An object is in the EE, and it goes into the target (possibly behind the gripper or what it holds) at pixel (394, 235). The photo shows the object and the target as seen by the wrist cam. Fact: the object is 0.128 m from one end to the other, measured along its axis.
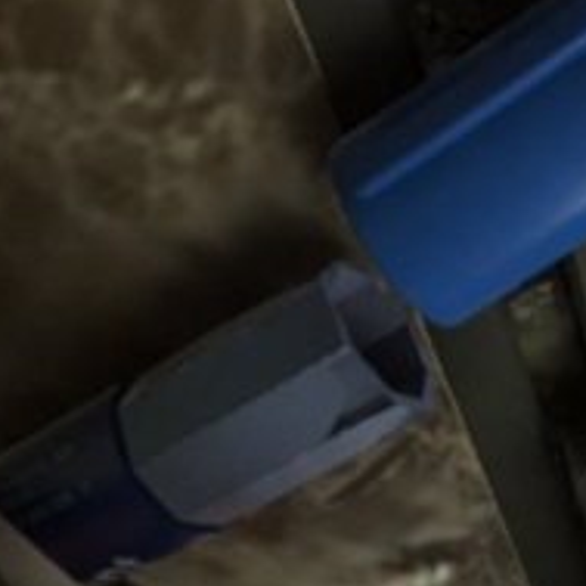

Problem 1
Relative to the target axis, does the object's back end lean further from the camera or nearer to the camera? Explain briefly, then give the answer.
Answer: Leading end at (380, 332)
50 mm back along its center line: (42, 523)
If it were straight, that would be at (35, 527)
The difference has a component of 8.0 px further from the camera
At about 5.29 px/mm, that's 8.0 / 5.29 = 1.5 mm
Its back end leans asin(1.5 / 50) = 2° that way, so its leading end points nearer to the camera
So: further

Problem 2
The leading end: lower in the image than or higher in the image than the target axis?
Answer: lower

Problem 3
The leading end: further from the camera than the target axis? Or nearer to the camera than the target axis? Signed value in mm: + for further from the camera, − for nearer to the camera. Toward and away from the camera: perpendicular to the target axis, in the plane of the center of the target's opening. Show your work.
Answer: Leading end at (380, 332), target at (394, 235)
Gap along the axis ≈ 7.2 mm
Pushed straight in, it lands at (440, 295)
Its miss has a component of 6.1 px further from the camera
Scale that way ≈ 2.96 px/mm
Offset = 6.1 / 2.96 = 2.1 mm
So: 2.1

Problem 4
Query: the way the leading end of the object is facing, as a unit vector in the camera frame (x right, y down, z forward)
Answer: [0.77, -0.58, -0.26]
